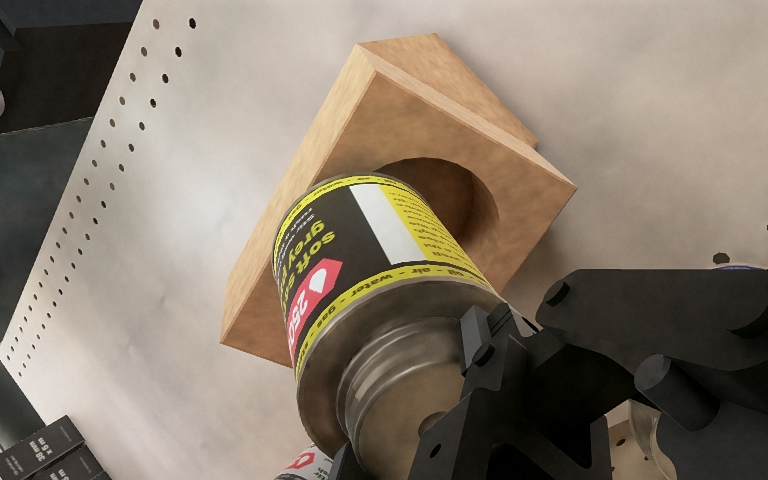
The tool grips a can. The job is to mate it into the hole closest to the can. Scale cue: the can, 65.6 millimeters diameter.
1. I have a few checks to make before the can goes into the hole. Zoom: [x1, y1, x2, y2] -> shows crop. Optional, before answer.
[100, 30, 550, 480]
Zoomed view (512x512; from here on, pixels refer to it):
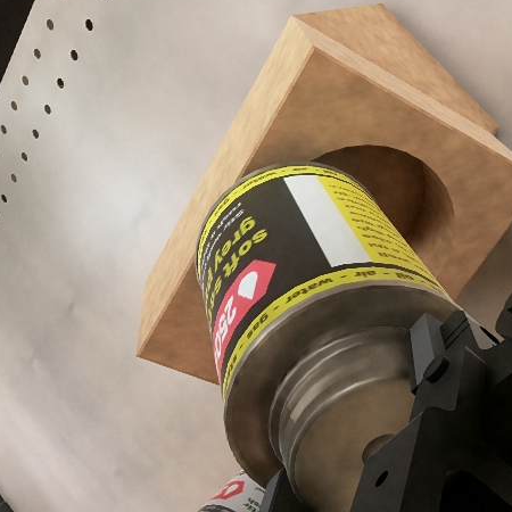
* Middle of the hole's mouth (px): (359, 239)
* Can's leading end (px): (292, 252)
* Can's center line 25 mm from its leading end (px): (309, 289)
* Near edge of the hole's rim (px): (330, 151)
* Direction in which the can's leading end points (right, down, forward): [-0.25, -0.44, 0.87]
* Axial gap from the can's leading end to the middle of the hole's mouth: 6.0 mm
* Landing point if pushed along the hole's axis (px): (290, 244)
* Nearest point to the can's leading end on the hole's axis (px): (363, 247)

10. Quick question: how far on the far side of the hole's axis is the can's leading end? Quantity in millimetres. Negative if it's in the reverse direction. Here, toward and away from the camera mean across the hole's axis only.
-7.5

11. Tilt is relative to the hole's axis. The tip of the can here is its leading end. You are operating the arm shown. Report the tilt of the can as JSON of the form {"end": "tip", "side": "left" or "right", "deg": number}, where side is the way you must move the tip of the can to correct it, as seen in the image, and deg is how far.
{"end": "tip", "side": "right", "deg": 4.8}

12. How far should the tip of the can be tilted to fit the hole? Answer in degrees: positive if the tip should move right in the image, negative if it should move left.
+4.8°
